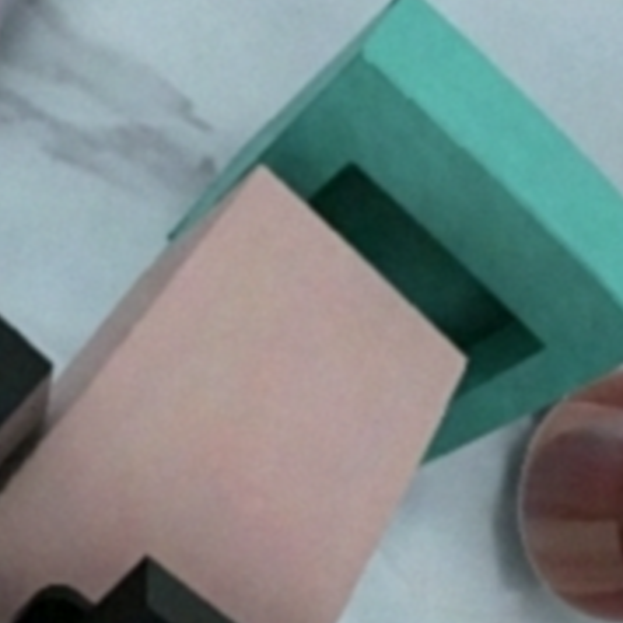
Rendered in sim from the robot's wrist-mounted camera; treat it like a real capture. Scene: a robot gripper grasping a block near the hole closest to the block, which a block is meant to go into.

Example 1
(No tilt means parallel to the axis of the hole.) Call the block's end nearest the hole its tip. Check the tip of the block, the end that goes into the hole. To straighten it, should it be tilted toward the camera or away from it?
Away from it
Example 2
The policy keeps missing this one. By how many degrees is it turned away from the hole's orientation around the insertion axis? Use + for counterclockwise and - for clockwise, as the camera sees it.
-2°
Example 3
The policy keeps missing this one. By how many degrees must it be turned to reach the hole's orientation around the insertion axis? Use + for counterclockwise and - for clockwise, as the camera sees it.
2°
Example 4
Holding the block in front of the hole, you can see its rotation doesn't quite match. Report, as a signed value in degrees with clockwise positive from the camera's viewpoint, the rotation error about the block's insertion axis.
+2 degrees
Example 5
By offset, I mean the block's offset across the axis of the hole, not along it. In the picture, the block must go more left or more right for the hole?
More right
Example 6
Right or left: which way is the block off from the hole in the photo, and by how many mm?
Left, 16 mm
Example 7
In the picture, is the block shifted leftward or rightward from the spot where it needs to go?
It's shifted leftward.
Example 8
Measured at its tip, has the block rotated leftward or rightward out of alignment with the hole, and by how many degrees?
Rightward, 2°
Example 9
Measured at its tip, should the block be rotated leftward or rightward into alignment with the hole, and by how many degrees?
Leftward, 2°
